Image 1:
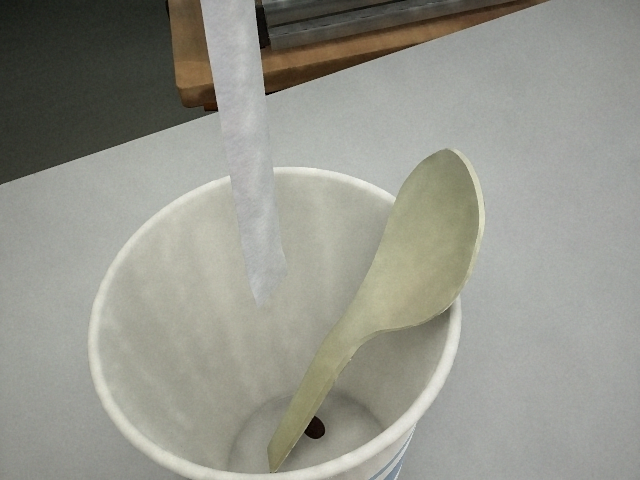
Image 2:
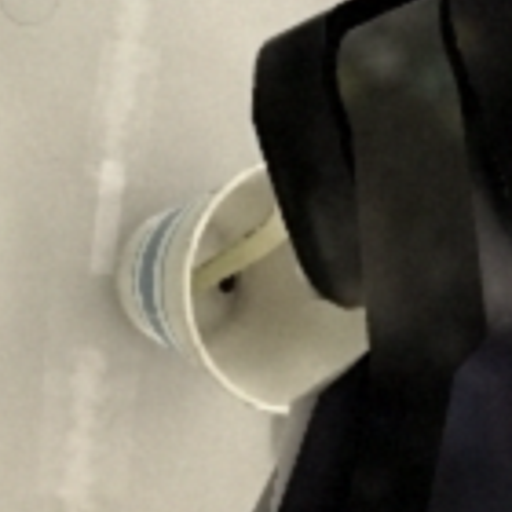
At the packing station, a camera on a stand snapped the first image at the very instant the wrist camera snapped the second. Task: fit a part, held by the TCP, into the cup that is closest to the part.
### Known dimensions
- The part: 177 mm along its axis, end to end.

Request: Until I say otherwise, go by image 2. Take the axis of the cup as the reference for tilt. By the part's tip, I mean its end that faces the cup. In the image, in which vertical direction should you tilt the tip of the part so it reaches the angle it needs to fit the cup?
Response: Up

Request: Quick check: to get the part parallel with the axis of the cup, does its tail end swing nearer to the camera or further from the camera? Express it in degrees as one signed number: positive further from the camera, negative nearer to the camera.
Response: +1

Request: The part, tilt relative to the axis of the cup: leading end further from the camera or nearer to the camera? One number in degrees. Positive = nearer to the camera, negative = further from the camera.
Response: -1

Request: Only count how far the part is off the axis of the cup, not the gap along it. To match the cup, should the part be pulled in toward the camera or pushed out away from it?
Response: Pushed out

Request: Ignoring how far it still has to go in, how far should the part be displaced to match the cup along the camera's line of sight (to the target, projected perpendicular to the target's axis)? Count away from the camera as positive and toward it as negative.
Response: +1.0 mm

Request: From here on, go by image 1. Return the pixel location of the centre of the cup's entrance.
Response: (271, 299)

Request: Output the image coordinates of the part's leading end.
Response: (272, 291)

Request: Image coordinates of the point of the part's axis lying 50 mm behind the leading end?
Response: (250, 127)

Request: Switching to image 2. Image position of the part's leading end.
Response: (303, 283)

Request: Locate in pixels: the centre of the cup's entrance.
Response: (303, 286)

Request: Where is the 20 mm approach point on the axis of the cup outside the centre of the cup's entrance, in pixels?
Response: (336, 288)

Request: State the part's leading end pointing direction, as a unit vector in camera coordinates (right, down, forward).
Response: [-0.56, 0.10, 0.82]

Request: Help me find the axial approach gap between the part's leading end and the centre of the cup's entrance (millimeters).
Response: 1.2 mm

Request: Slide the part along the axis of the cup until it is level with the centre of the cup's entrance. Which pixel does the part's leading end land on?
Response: (301, 283)

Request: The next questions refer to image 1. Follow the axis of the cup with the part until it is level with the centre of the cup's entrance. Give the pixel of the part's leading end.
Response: (273, 294)

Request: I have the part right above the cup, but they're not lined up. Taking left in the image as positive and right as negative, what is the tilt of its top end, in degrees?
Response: -3°
